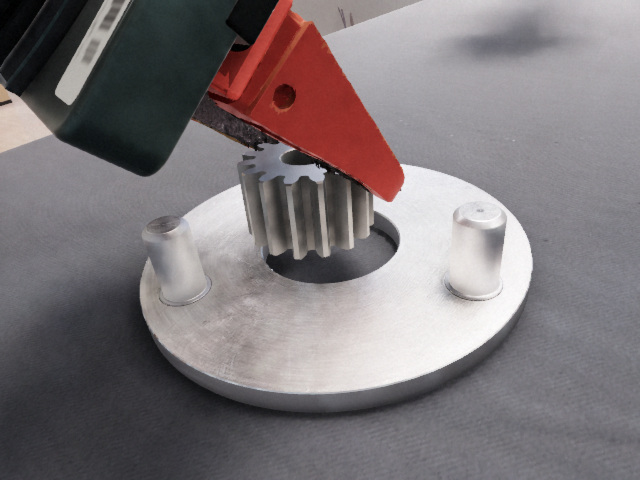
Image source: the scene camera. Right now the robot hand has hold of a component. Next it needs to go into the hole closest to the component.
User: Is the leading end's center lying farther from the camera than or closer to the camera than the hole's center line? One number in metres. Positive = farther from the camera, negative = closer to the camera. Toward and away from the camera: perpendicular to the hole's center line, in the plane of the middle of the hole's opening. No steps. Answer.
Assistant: -0.007

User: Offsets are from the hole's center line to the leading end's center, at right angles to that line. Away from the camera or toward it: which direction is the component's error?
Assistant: Toward the camera.

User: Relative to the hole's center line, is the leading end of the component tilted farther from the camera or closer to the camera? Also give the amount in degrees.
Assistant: Closer, 1°
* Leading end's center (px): (311, 225)
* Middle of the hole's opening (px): (329, 239)
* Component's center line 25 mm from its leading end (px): (304, 156)
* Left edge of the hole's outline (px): (261, 248)
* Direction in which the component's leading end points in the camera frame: [0.08, 0.85, 0.52]
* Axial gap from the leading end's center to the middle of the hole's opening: 0.011 m
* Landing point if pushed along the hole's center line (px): (315, 252)
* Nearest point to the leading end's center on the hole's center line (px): (326, 213)
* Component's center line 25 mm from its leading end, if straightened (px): (302, 157)
